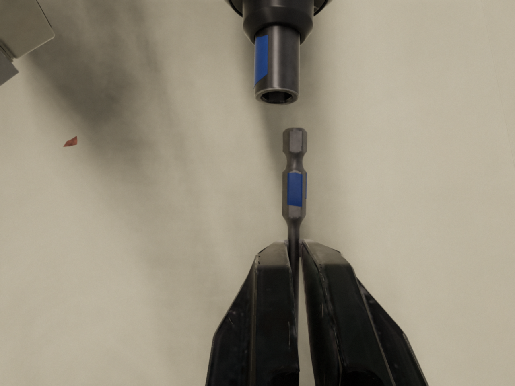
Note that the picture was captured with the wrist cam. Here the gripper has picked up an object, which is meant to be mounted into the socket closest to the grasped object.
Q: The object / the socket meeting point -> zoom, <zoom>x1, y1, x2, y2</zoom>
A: <zoom>220, 60, 370, 210</zoom>
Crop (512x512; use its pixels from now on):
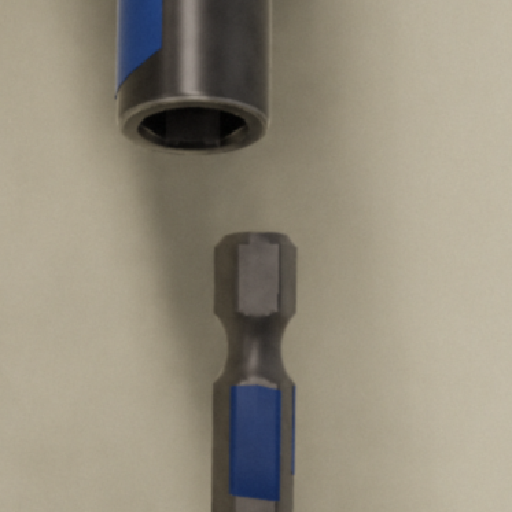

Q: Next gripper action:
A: Tilt the object's rear end 11° closer to the camera, pivoting on its leading end. Move the object 4.7 mm left and 22.9 mm closer to the camera. Then guide it straight in.

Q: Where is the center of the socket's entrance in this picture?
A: (193, 129)

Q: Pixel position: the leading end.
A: (255, 234)

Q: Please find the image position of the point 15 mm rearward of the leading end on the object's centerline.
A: (253, 409)

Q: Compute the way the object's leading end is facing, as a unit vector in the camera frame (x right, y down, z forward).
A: [0.00, -1.00, -0.08]

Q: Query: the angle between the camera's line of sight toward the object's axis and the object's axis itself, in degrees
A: 84

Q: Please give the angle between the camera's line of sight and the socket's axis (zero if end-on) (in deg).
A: 69

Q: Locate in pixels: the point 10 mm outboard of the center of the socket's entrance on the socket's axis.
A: (191, 275)

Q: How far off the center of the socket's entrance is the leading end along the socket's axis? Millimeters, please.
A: 0.5 mm

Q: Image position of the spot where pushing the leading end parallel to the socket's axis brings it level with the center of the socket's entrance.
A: (255, 228)
